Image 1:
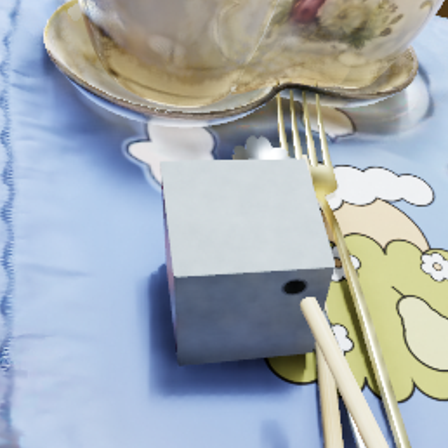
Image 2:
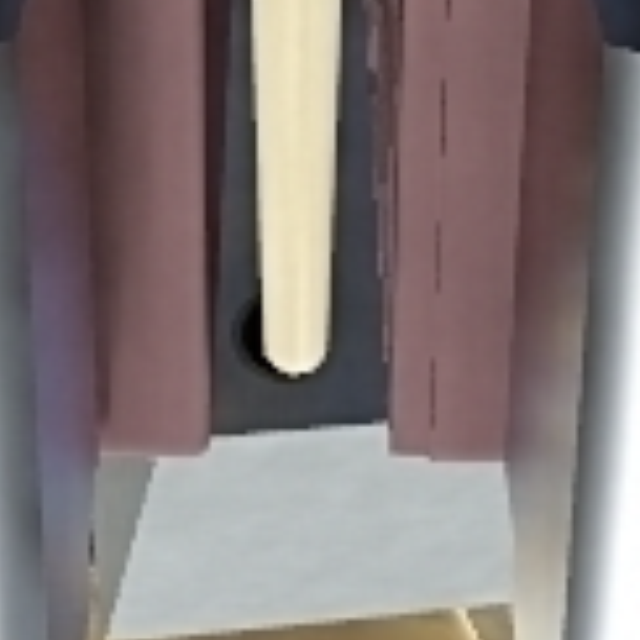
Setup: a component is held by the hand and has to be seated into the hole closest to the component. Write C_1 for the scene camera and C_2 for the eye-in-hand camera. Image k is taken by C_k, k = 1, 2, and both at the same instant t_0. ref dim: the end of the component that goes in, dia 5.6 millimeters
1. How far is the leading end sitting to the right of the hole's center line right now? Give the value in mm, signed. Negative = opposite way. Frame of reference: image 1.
2.8
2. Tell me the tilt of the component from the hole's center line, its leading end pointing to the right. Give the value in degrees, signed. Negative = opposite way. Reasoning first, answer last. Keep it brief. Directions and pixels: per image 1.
Leading end at x=307, y=301
30 mm back along its center line: x=344, y=380
If it were straight, that would be at x=327, y=385
The difference has a component of 17.9 px to the right
At about 3.5 px/mm, that's 17.9 / 3.5 = 5.1 mm
Its back end leans asin(5.1 / 30) = 10° that way, so its leading end points to the left
Final answer: -10
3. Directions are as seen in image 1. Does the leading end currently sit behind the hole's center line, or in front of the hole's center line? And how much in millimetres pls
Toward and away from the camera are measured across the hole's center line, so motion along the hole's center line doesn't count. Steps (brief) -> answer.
Image 1: leading end at x=307, y=301, hole at x=294, y=287
Image 2: leading end at x=295, y=347, hole at x=279, y=336
Let g be the gap along the axis, d the offset away from image 1's camera, and s the offset to the right in image 1
s ≈ 2.8 mm
In image 1 it looks 5.0 mm out along the axis: 0.81 g + 0.59 d = 5.0
In image 2 it looks 1.6 mm across the axis (right is positive): -0.67 d - 0.74 s = 1.6
Solving: g = 10.2 mm, d = -5.5 mm
Final answer: in front, 5.5 mm
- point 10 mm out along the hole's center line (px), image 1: x=300, y=312
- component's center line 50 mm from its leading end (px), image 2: x=296, y=52
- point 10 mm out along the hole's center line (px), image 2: x=297, y=284
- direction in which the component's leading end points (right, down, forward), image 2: [0.02, 0.60, 0.80]
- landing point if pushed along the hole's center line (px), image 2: x=276, y=399
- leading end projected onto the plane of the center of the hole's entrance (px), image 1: x=300, y=275
